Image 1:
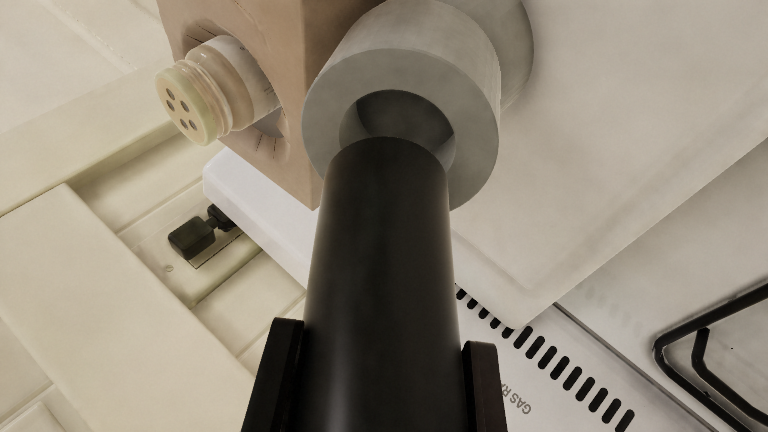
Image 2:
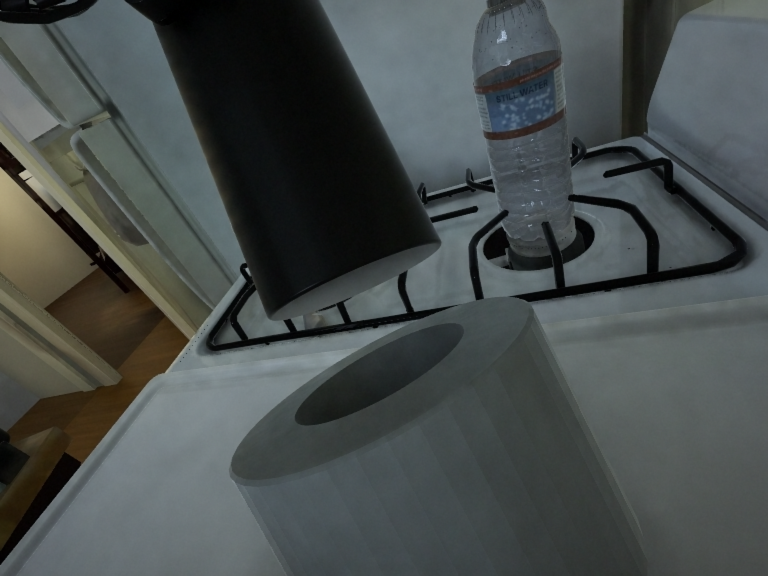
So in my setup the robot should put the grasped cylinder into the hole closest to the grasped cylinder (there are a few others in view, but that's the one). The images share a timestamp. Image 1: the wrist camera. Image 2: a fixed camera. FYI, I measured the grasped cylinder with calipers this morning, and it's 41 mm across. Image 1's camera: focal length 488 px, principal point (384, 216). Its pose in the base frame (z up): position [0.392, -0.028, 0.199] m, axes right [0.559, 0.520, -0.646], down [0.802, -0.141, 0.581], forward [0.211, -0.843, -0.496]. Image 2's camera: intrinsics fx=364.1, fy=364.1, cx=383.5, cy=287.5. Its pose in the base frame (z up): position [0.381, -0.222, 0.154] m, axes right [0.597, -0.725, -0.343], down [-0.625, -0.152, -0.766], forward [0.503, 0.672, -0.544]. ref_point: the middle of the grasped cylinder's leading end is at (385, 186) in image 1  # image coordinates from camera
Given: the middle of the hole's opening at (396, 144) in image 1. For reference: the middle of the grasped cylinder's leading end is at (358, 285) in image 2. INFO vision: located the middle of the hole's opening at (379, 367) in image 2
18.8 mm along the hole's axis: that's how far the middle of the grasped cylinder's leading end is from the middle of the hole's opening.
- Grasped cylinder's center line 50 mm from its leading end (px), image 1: (379, 310)
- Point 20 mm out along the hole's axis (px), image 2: (338, 290)
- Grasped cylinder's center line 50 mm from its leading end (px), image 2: (273, 94)
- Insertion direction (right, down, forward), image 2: [0.46, 0.89, 0.05]
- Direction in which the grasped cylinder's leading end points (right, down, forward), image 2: [0.41, 0.91, -0.10]
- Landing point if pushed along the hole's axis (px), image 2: (397, 359)
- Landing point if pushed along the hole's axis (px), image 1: (395, 155)

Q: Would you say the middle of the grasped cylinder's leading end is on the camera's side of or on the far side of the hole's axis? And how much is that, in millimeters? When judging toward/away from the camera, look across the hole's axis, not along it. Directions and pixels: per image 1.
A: Far side, 4.6 mm

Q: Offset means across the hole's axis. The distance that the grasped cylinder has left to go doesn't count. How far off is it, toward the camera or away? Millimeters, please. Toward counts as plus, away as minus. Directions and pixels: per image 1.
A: -4.6 mm

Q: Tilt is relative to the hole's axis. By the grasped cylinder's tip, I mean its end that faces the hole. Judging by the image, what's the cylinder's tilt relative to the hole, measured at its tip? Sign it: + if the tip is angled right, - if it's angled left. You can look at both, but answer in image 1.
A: -9°

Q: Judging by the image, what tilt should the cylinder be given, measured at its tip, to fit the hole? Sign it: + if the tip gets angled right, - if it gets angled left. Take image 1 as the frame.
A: 9°

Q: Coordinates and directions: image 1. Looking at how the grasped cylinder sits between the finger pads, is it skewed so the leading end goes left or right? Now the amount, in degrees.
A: Left, 1°

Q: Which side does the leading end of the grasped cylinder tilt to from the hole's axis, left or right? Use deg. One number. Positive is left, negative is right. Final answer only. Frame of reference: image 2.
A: +4

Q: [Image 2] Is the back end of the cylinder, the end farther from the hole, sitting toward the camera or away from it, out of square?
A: Away from it

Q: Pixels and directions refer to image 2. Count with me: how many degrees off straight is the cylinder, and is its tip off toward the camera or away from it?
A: 9 degrees, toward the camera.
